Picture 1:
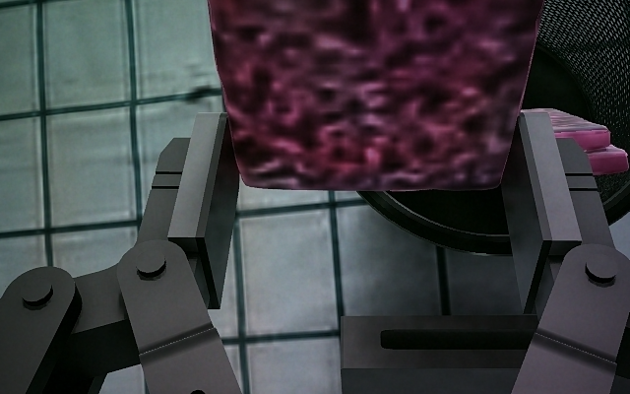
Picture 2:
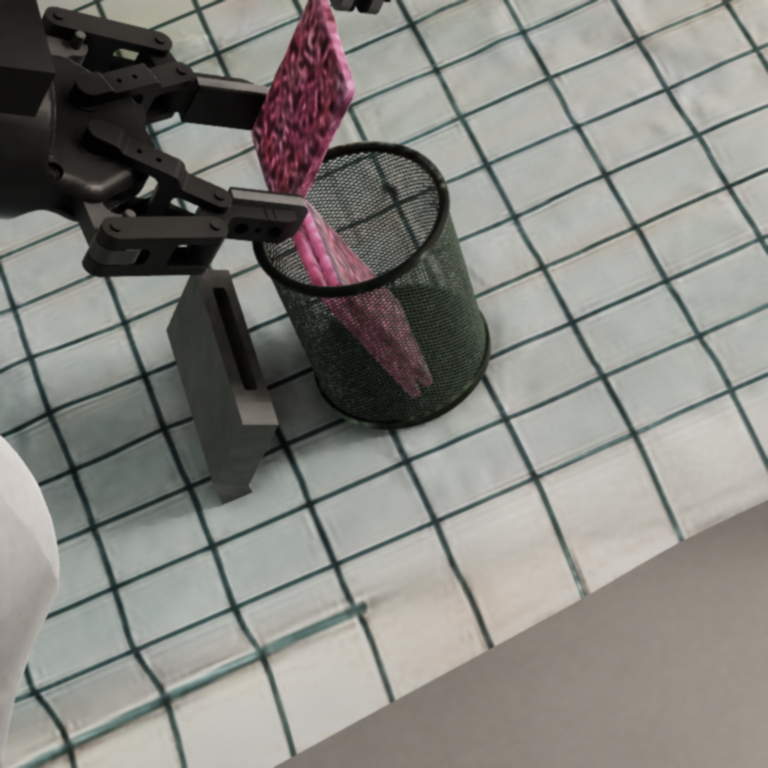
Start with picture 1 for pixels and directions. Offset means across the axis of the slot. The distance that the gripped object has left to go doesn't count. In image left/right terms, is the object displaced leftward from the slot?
Yes

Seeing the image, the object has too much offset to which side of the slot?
The left
